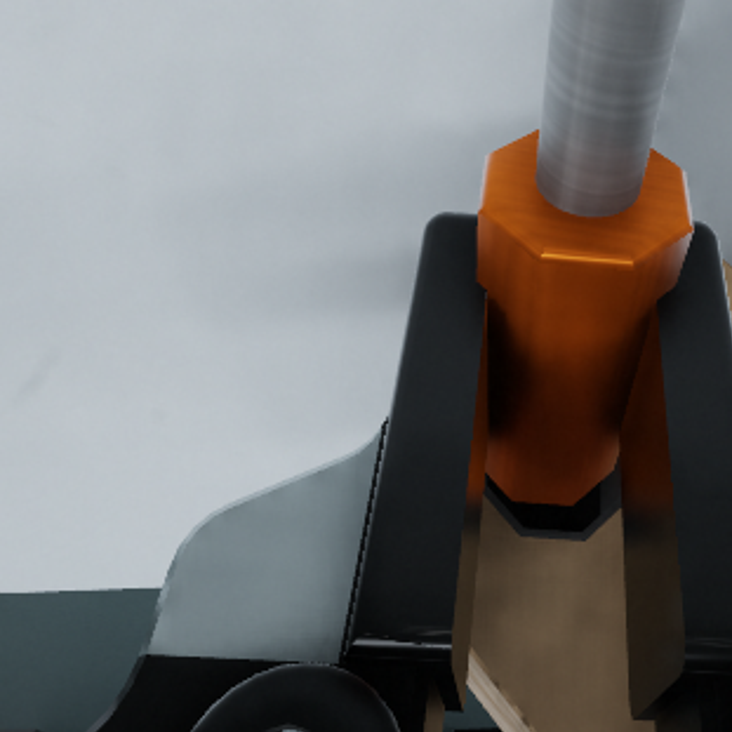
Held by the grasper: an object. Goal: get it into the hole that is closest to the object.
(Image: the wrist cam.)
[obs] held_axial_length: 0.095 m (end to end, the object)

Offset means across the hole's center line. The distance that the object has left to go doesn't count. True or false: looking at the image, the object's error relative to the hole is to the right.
False
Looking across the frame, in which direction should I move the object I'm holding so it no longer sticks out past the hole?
To the right.
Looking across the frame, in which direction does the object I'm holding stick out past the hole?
To the left.
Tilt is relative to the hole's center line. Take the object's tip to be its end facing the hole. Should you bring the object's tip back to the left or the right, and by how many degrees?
The left, 2°
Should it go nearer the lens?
No
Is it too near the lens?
Yes
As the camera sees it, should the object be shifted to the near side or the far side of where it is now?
the far side
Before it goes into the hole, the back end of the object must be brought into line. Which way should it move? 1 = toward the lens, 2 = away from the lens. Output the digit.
1
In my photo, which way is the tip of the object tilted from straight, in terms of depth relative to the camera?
Toward the camera
